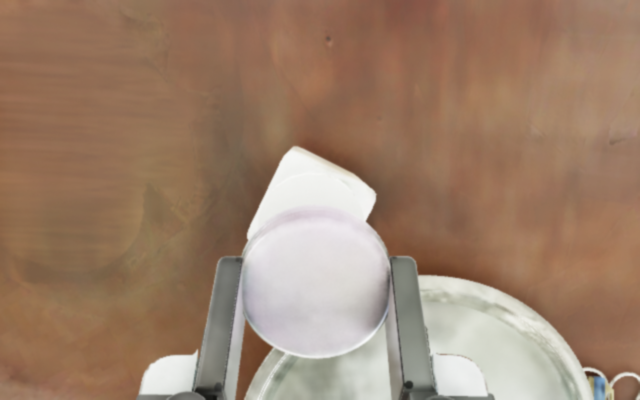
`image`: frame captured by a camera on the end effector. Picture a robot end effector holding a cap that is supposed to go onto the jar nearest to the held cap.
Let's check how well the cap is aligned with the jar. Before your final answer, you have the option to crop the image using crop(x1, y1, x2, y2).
crop(180, 90, 490, 400)
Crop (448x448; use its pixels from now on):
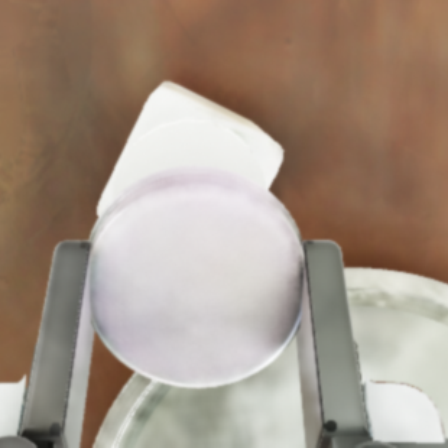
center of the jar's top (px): [189, 199]
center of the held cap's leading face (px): [196, 268]
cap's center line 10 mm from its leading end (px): [196, 291]
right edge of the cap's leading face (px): [305, 268]
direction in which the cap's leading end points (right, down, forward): [-0.02, -0.27, 0.96]
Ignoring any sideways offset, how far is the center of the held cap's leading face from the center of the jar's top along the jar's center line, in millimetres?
Unclear when looking along the axis: probably 30 to 49 mm. A look from the side would settle it.
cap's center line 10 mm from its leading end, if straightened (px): [196, 283]
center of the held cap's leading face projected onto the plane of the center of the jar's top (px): [194, 230]
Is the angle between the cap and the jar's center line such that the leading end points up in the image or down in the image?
up
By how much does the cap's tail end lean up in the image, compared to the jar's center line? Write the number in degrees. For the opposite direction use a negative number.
-8.4
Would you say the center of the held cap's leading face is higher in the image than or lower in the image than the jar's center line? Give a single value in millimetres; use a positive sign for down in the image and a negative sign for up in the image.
8
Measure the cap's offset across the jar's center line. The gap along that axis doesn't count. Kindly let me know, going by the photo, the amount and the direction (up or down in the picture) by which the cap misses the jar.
Down, 8 mm
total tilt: 8.4°
